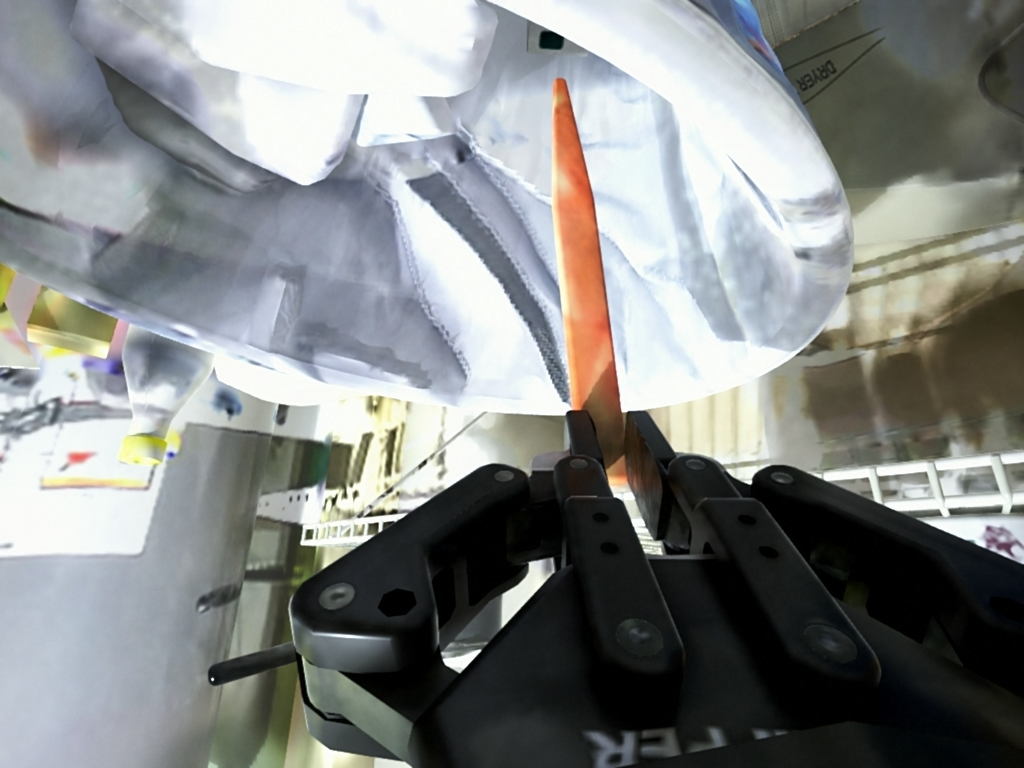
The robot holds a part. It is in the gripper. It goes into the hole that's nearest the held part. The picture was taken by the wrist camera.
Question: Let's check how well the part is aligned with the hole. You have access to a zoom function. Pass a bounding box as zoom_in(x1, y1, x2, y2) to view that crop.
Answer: zoom_in(450, 10, 620, 180)
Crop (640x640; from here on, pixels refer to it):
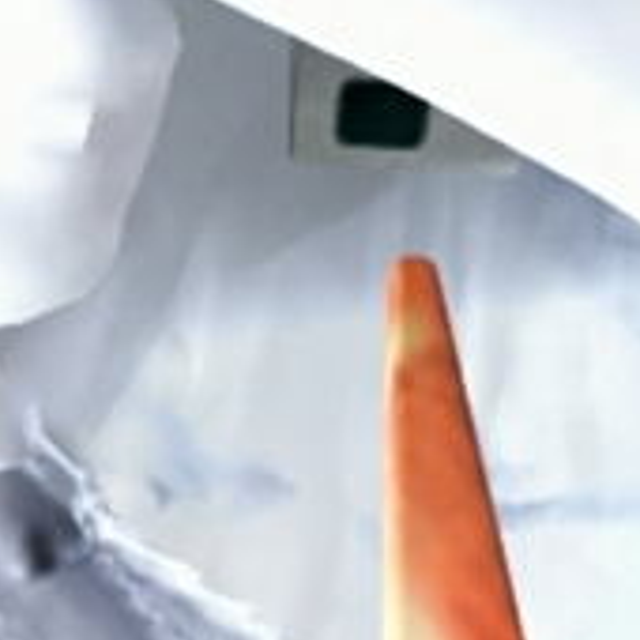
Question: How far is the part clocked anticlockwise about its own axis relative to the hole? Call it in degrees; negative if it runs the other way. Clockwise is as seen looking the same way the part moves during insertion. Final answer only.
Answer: -2
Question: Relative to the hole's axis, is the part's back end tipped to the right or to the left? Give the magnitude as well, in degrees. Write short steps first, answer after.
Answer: Leading end at (411, 275)
50 mm back along its center line: (440, 531)
If it were straight, that would be at (418, 564)
The difference has a component of 22.0 px to the right
At about 8.12 px/mm, that's 22.0 / 8.12 = 2.7 mm
Its back end leans asin(2.7 / 50) = 3° that way, so its leading end points to the left
Answer: right, 3 deg
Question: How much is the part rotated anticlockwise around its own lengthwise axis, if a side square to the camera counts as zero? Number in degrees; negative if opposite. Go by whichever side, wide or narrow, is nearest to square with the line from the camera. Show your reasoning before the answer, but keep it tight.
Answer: Across its leading end, its midline runs from (389, 274) to (433, 276)
Square to the camera, that would run from (389, 280) to (433, 271)
So it's rolled about 15° clockwise
Answer: -15
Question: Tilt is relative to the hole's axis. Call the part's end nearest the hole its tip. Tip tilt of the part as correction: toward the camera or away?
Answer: As correction, the tip should be tilted 5° toward the camera.
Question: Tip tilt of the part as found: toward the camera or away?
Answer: As found, the tip is tilted 5° away from the camera.
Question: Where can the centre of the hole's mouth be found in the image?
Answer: (382, 114)
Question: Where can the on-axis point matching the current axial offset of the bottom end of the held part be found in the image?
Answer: (385, 278)
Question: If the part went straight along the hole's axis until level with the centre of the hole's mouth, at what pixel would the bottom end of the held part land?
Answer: (407, 111)
